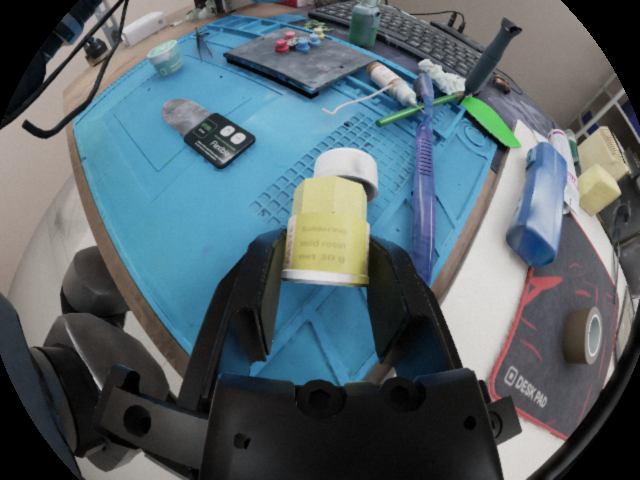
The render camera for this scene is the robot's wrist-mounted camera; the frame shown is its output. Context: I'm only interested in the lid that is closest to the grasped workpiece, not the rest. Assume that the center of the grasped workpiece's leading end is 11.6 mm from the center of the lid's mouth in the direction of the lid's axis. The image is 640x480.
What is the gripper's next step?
Swing the grasped workpiece's rear end 6° toward the viewer, pivoting on its leading end. Shift the grasped workpiece 6.4 mm to the right and 21.3 mm away from the viewer. Then slide it straight in.
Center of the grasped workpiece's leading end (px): [331, 192]
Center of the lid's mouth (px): [344, 193]
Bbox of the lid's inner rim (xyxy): [314, 176, 375, 206]
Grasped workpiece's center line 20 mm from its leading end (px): [327, 238]
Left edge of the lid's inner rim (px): [314, 191]
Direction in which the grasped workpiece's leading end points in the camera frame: [0.08, -0.98, 0.19]
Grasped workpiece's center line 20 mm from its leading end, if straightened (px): [327, 237]
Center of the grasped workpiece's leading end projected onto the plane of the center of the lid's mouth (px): [332, 169]
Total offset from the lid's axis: 22.2 mm
